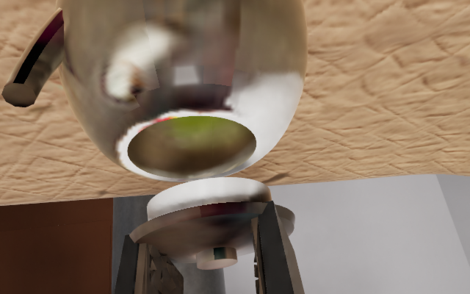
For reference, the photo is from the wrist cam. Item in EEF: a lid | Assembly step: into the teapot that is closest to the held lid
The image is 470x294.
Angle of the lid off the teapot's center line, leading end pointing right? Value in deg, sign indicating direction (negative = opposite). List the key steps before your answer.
Leading end at (209, 203)
10 mm back along its center line: (214, 237)
If it were straight, that would be at (212, 237)
The difference has a component of 1.3 px right
At about 3.65 px/mm, that's 1.3 / 3.65 = 0.4 mm
Its back end leans asin(0.4 / 10) = 2° that way, so its leading end points left
So: -2
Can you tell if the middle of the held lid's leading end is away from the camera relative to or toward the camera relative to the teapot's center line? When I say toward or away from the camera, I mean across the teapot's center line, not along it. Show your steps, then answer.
Leading end at (209, 203), teapot at (193, 151)
Gap along the axis ≈ 18.4 mm
Pushed straight in, it lands at (204, 146)
Its miss has a component of 3.3 px toward the camera
Scale that way ≈ 1.57 px/mm
Offset = 3.3 / 1.57 = 2.1 mm
So: toward
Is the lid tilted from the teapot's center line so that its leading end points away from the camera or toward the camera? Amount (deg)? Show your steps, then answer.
Leading end at (209, 203)
10 mm back along its center line: (214, 237)
If it were straight, that would be at (212, 237)
The difference has a component of 0.3 px away from the camera
At about 1.11 px/mm, that's 0.3 / 1.11 = 0.3 mm
Its back end leans asin(0.3 / 10) = 2° that way, so its leading end points toward the camera
So: toward, 2°
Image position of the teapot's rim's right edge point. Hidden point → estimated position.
(256, 145)
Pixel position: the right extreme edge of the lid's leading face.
(270, 195)
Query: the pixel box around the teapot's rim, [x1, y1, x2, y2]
[128, 115, 256, 178]
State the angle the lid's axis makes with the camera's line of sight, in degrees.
70°
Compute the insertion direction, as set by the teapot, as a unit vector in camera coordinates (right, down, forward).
[-0.11, -0.87, 0.48]
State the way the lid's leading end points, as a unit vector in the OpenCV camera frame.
[-0.15, -0.88, 0.45]
